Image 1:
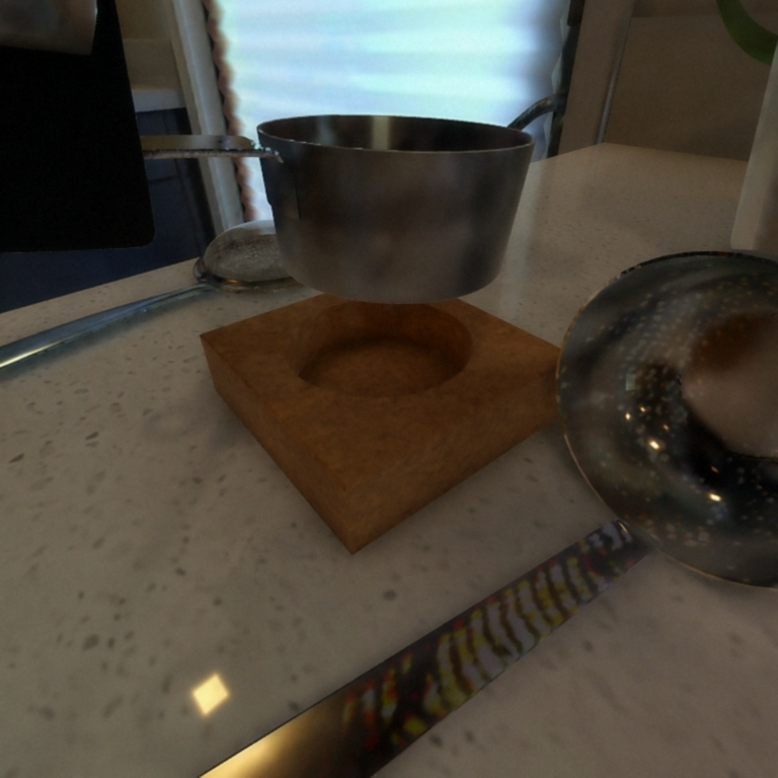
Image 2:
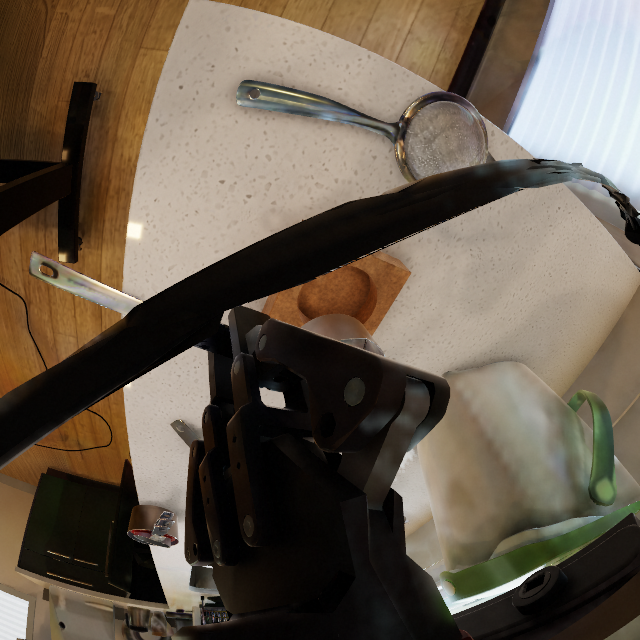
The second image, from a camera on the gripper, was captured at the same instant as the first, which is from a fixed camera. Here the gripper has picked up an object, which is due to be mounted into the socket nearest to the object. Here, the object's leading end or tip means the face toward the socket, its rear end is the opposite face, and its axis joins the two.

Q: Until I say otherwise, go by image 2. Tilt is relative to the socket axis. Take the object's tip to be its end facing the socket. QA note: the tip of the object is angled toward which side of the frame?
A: Left
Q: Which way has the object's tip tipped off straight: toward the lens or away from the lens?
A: Toward the lens, by 2°.
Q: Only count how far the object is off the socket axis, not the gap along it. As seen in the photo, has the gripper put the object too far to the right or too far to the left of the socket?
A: It has put it too far to the left.
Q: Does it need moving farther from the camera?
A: No.
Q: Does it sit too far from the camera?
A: Yes.
